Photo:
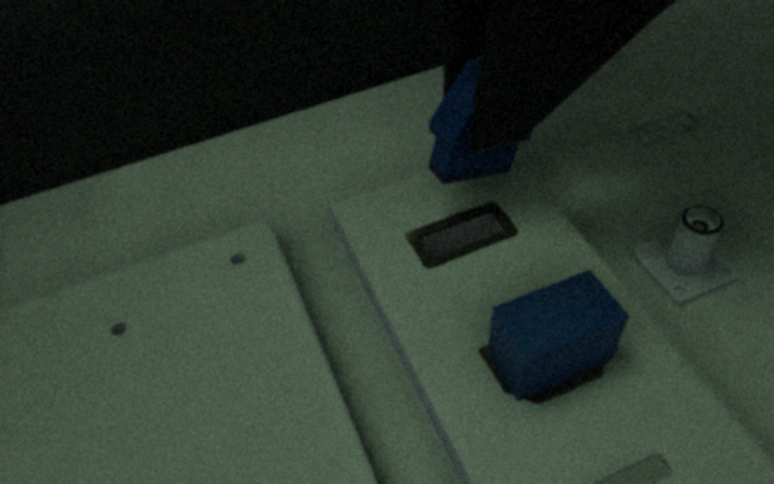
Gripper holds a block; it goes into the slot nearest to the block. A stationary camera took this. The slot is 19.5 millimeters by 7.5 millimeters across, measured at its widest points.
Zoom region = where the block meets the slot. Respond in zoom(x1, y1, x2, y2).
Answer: zoom(370, 130, 550, 310)
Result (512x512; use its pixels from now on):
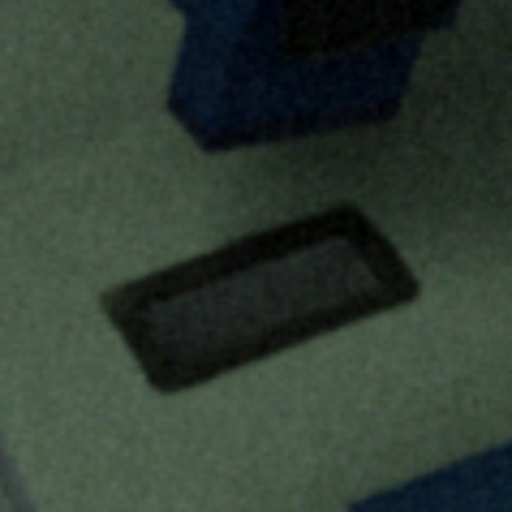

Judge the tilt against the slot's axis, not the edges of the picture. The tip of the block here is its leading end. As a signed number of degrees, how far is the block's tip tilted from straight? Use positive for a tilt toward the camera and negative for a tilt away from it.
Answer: +9.5°

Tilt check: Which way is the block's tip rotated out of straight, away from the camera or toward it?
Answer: The tip is rotated 9.5° toward the camera.

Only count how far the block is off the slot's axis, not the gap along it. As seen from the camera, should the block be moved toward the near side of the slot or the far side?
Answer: near

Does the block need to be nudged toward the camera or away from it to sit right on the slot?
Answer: Toward it

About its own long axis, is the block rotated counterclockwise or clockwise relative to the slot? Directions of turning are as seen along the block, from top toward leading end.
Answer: counterclockwise

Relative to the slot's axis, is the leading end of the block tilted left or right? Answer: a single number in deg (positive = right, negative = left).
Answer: -12.7

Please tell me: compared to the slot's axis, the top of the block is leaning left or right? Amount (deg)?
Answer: 12.7 degrees right

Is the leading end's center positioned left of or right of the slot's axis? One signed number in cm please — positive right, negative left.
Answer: 0.1

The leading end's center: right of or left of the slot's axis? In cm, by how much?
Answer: 0.1 cm right

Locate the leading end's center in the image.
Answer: (281, 112)

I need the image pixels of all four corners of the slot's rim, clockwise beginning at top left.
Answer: (135, 303), (343, 226), (386, 285), (173, 365)

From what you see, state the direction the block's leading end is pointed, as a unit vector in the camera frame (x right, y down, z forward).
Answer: [-0.16, 0.75, 0.65]

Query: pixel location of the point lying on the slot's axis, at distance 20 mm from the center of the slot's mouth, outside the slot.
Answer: (263, 117)

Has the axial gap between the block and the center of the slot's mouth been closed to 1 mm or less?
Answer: no

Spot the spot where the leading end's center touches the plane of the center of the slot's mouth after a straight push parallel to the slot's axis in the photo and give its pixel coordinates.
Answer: (279, 226)
